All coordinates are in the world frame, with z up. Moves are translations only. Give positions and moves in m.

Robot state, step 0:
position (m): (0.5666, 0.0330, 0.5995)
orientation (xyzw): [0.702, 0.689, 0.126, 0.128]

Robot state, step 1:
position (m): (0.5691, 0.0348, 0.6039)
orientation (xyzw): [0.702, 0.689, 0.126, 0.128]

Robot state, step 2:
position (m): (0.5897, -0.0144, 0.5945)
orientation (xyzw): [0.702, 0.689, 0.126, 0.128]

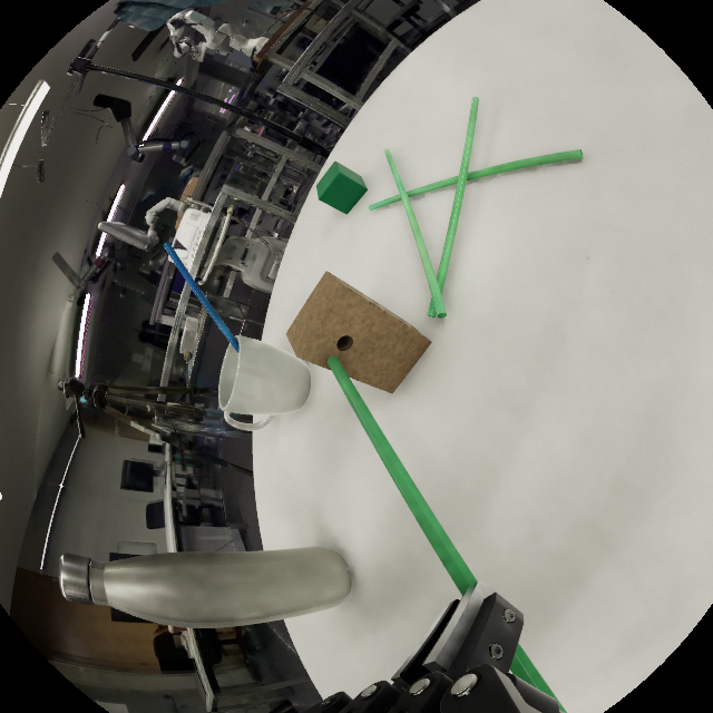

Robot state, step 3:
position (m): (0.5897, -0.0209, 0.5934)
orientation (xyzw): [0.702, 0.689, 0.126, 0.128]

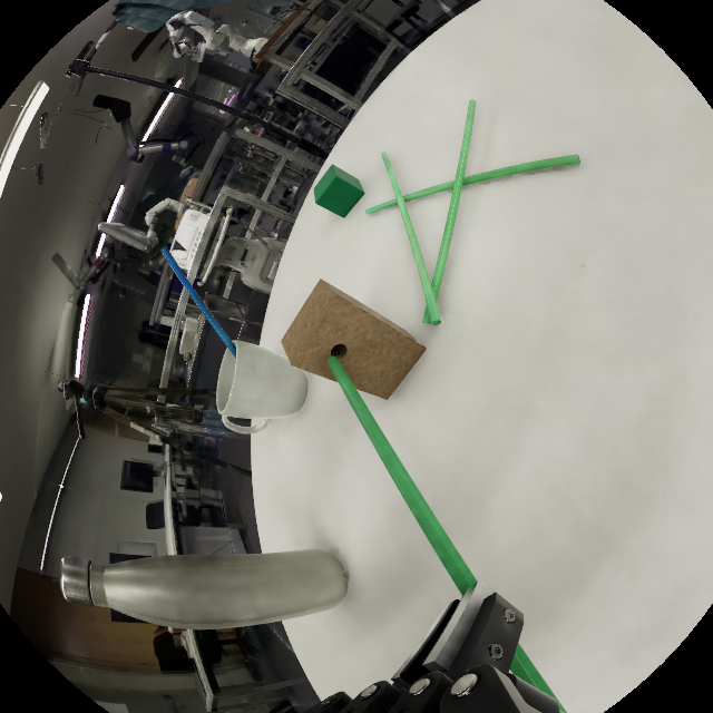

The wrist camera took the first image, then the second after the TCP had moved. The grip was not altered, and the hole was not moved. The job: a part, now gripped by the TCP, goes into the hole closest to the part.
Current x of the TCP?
0.5897
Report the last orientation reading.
[0.702, 0.689, 0.126, 0.128]
